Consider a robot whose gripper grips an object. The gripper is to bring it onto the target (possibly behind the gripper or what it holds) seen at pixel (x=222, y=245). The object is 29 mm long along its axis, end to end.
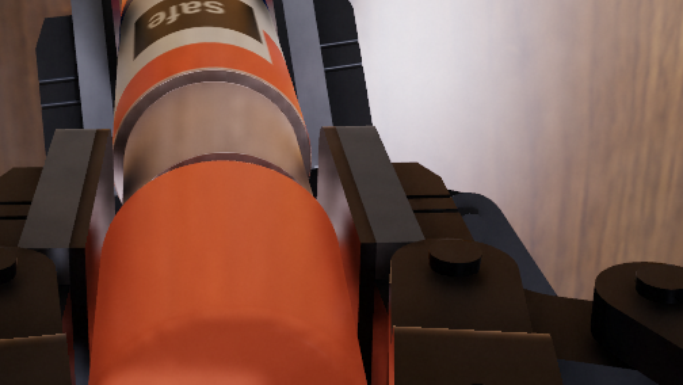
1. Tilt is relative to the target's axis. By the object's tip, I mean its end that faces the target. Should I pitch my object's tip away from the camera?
Yes.

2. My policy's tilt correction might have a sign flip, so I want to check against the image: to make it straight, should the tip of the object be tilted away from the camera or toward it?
The tip should be tilted away from the camera.

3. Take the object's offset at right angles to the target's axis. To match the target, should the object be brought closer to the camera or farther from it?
Farther

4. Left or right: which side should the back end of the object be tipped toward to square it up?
Right

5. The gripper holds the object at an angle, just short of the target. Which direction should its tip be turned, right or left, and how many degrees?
Left, 2 degrees
